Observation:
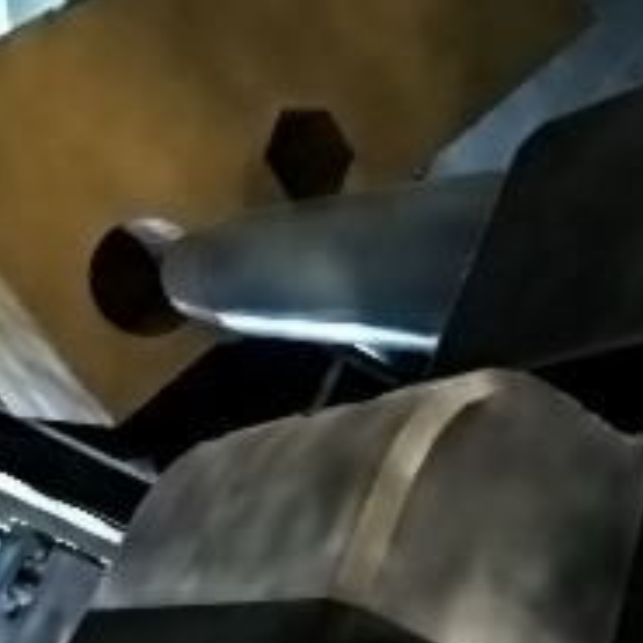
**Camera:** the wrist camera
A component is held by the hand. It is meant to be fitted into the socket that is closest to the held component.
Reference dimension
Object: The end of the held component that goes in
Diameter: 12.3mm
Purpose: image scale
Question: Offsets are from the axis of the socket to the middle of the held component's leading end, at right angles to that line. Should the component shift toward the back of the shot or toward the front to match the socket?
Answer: Toward the back
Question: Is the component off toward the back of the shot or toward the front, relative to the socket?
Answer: Toward the front
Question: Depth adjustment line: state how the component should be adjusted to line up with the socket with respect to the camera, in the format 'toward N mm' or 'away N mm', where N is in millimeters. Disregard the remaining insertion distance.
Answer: away 1.6 mm
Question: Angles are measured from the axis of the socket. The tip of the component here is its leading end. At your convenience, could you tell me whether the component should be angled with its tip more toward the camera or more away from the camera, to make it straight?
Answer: Toward
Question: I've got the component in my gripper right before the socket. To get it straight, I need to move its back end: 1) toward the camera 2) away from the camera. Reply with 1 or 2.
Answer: 2
